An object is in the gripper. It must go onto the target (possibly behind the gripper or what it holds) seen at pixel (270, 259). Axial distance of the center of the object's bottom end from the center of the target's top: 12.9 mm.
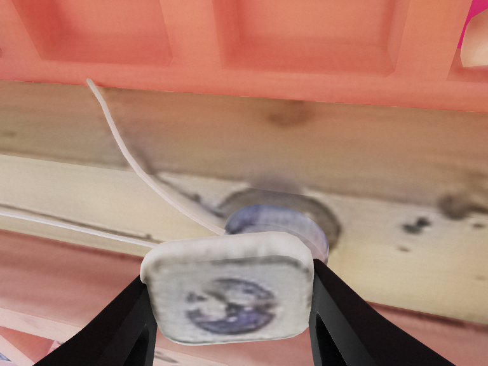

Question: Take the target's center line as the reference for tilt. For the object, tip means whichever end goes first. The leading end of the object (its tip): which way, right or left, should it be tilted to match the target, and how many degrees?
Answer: Right, 13.4°

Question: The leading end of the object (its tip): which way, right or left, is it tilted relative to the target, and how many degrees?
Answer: Left, 13.4°

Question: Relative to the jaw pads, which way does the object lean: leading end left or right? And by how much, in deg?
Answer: 0.4° right

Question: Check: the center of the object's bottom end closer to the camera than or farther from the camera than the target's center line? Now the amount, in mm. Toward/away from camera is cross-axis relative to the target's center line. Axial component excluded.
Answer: 6 mm closer

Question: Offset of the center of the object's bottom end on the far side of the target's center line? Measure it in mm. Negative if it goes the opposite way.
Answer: -6

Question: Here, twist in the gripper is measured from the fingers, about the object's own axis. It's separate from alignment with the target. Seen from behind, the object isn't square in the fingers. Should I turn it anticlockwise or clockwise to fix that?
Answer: clockwise

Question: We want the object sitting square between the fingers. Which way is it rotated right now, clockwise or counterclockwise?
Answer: Right now it's rotated counterclockwise, by 6.2°.

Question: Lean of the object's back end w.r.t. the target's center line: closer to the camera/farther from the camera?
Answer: Closer

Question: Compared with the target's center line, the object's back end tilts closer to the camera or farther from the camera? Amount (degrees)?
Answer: 12.1° closer

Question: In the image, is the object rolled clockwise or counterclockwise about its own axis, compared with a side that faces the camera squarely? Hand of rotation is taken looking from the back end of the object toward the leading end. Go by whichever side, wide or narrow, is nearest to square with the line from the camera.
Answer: Counterclockwise

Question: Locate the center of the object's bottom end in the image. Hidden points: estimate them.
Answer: (231, 276)

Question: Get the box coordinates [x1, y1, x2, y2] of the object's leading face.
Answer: [142, 224, 305, 318]

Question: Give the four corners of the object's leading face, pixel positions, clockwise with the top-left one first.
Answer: (142, 239), (304, 224), (305, 308), (171, 318)

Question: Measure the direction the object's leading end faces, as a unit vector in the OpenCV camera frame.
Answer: [-0.02, -0.60, 0.80]

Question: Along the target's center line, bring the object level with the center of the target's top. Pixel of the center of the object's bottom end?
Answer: (242, 241)

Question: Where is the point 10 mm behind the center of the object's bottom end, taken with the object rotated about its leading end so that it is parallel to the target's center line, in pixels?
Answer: (221, 308)
